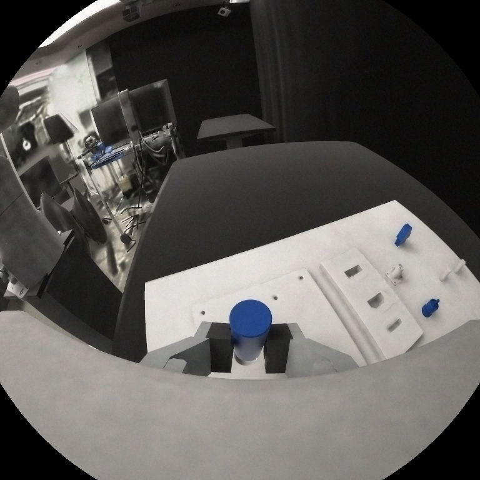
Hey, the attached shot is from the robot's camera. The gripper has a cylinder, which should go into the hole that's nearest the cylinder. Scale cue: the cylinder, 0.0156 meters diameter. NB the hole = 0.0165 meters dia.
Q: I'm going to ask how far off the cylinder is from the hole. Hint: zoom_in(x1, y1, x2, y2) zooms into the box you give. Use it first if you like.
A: zoom_in(200, 300, 300, 400)
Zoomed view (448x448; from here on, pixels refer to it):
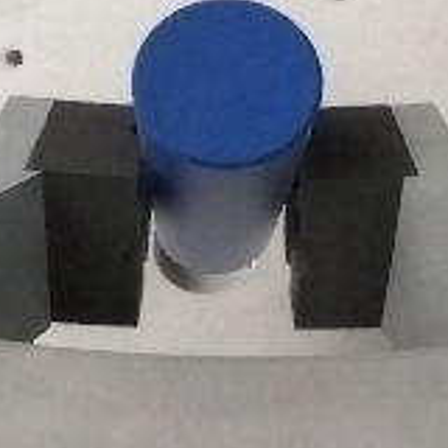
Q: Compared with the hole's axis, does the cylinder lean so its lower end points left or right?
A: left
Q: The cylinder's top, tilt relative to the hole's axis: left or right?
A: right
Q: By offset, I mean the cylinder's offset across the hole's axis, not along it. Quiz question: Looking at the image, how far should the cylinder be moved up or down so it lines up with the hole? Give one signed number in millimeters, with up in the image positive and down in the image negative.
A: +2.5 mm
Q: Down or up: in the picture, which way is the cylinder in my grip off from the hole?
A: down
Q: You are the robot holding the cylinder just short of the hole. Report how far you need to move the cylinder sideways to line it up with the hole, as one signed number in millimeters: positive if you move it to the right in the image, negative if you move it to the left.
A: -3.7 mm
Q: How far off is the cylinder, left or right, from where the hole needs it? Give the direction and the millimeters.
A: 3.7 mm right
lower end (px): (214, 219)
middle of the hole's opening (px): (205, 244)
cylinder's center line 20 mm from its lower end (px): (218, 177)
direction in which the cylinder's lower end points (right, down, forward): [0.01, 0.72, 0.69]
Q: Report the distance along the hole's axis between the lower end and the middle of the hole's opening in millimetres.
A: Unclear when looking along the axis: probably 16 to 32 mm. A side view would settle it.
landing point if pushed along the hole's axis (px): (229, 258)
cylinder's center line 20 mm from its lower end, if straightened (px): (199, 177)
